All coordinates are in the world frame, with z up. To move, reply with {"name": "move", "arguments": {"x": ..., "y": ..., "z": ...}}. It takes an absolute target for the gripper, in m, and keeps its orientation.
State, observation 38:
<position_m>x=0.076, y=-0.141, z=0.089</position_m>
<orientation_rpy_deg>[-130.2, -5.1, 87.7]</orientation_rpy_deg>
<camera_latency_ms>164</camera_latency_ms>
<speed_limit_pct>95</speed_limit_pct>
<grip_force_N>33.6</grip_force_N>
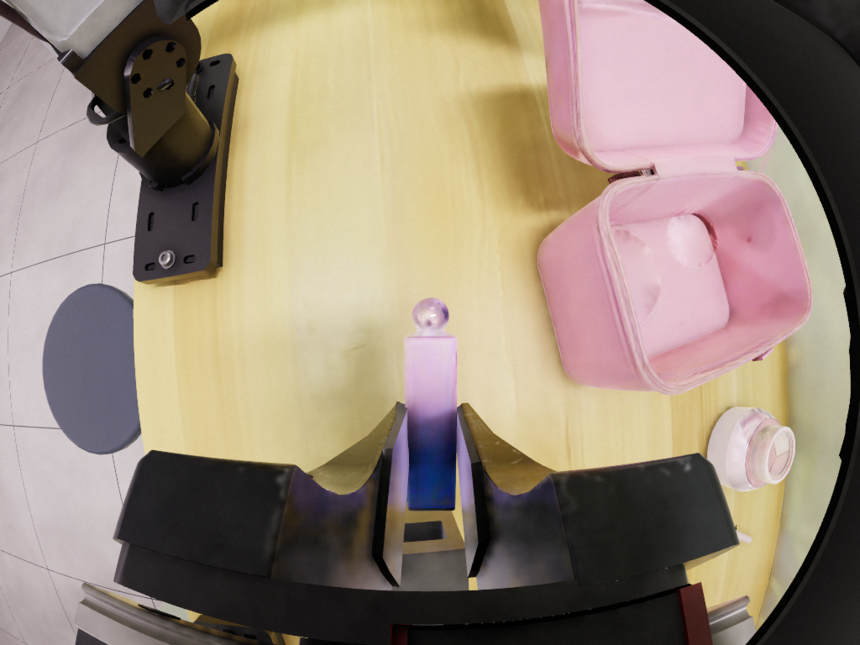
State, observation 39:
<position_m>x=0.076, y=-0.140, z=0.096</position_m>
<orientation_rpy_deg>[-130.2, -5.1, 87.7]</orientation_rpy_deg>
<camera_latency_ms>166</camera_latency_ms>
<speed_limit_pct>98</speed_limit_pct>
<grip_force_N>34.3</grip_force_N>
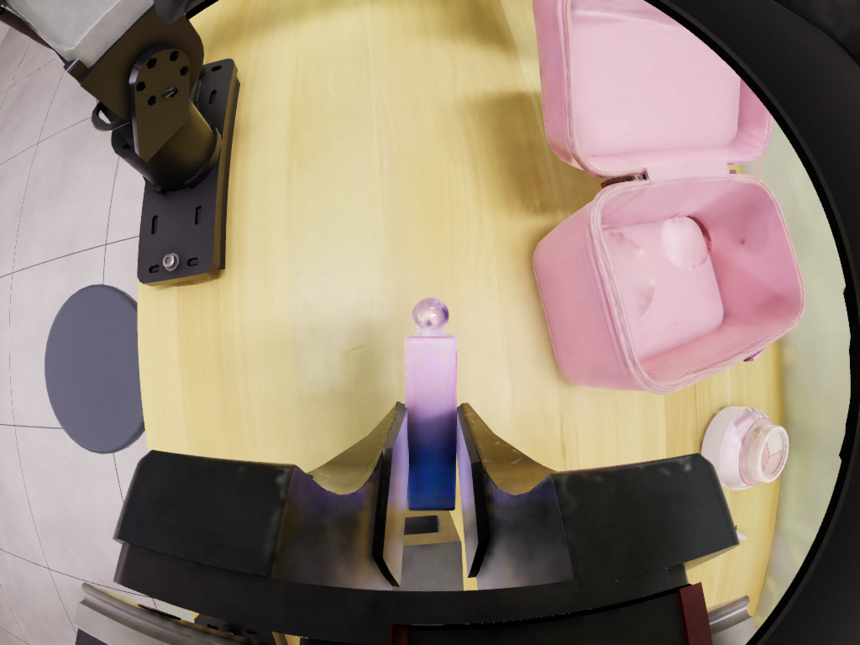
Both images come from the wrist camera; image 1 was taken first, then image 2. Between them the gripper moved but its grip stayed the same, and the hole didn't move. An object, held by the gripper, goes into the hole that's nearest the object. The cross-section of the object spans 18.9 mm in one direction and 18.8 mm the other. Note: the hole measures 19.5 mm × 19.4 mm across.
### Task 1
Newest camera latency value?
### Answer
166 ms
